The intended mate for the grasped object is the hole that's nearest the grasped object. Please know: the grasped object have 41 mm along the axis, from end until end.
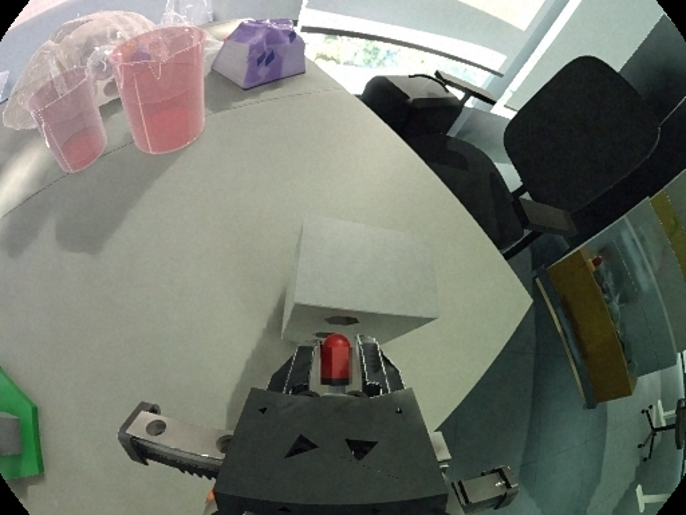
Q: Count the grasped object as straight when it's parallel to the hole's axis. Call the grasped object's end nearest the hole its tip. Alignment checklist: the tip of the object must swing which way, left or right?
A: right

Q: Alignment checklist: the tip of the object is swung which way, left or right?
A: left

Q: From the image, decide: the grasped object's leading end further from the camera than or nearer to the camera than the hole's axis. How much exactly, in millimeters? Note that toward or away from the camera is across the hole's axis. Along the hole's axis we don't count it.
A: Unclear from this view: probably between 10.0 mm nearer and 2.0 mm further. A closer look or another angle would help.

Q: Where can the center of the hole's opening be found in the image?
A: (341, 320)

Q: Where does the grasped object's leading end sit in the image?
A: (336, 333)

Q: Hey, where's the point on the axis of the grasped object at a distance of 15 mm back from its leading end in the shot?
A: (336, 364)

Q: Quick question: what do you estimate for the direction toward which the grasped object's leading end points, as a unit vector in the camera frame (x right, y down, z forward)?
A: [-0.01, -0.94, 0.34]

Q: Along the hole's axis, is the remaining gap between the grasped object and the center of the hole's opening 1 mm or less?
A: No

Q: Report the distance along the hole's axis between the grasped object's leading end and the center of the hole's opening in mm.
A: 7.5 mm

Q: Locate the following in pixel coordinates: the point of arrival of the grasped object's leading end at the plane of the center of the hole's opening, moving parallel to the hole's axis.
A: (337, 318)

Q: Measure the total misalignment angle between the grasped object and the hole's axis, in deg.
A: 9
